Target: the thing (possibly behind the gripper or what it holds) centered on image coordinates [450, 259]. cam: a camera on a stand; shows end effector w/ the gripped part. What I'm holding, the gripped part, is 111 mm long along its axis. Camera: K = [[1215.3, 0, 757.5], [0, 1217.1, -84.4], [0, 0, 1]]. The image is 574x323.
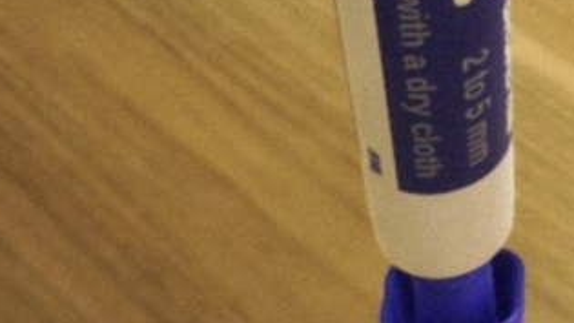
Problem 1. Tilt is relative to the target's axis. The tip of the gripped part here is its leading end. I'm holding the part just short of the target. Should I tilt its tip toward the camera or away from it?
Toward the camera.
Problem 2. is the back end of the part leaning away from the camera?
no
